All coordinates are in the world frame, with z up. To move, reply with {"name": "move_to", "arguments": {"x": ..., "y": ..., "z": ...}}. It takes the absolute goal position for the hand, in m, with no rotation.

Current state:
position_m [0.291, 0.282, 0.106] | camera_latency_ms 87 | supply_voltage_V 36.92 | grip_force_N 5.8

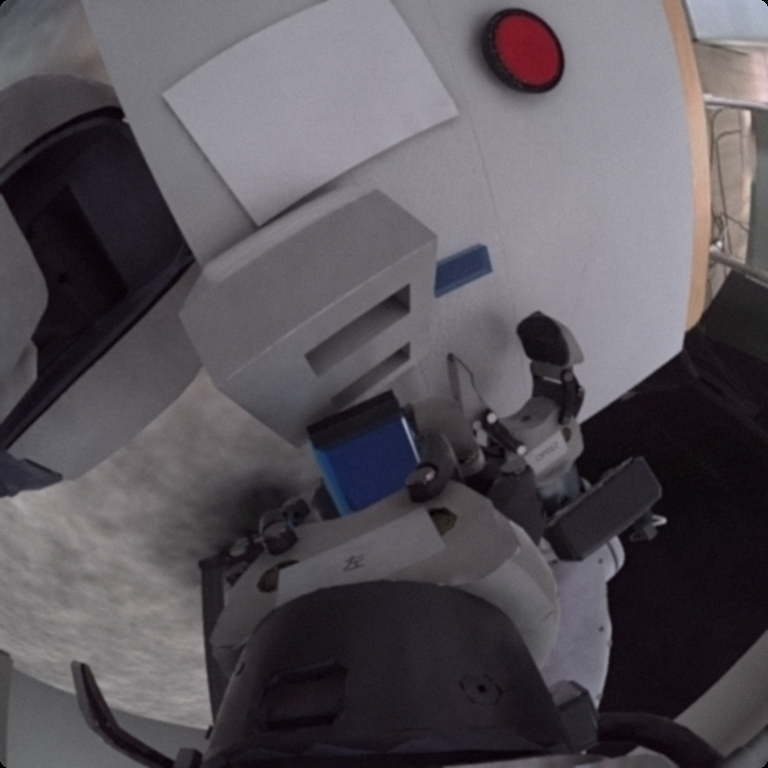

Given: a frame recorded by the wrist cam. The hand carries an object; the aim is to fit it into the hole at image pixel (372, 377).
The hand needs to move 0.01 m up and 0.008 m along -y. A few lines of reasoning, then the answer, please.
Now at [0.291, 0.282, 0.106]
Move by [0.000, -0.008, 0.010]
x: 0.291 + 0.000 = 0.291
y: 0.282 - 0.008 = 0.274
z: 0.106 + 0.010 = 0.116
=> {"name": "move_to", "arguments": {"x": 0.291, "y": 0.274, "z": 0.116}}
